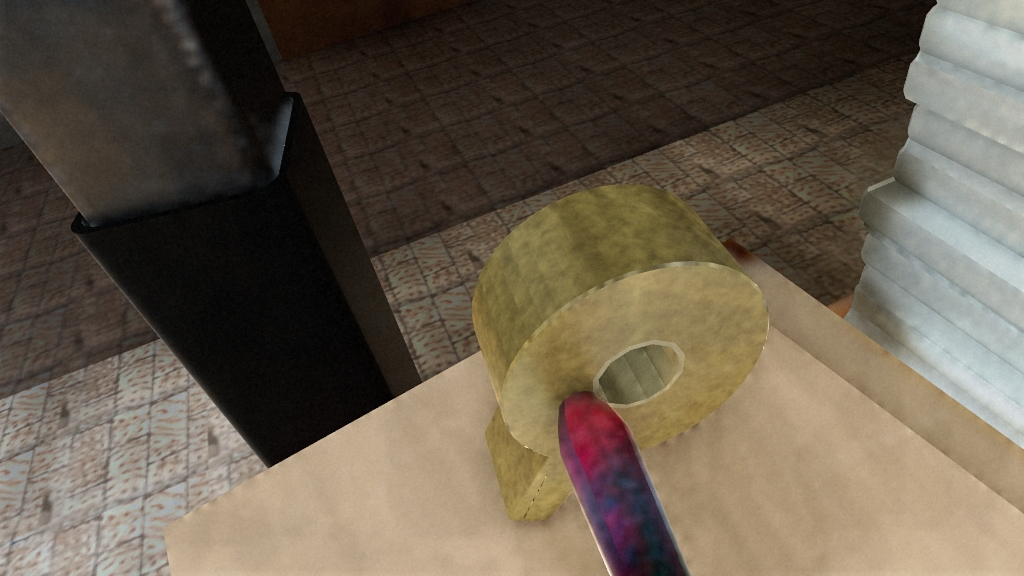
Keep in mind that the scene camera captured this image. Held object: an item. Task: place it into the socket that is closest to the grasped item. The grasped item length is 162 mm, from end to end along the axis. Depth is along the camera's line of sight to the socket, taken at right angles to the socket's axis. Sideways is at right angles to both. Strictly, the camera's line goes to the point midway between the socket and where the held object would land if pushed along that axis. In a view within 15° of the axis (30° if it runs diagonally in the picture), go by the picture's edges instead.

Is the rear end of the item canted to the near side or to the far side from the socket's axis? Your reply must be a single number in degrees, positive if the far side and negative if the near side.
1

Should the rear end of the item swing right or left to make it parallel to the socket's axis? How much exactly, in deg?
right, 1°

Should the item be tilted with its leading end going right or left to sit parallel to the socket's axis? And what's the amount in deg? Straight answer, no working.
left, 1°

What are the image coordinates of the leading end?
[579, 404]

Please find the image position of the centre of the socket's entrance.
[639, 375]

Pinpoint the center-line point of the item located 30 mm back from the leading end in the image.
[629, 523]

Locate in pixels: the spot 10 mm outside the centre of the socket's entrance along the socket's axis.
[657, 409]

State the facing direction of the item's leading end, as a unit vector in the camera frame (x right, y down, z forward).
[-0.26, -0.65, 0.71]

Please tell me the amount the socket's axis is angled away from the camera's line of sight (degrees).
56°

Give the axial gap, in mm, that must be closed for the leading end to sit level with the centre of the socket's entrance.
1.1 mm

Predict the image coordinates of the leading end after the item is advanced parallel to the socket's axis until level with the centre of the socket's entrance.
[577, 401]

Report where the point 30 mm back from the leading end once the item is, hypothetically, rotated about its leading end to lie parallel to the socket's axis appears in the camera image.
[630, 522]
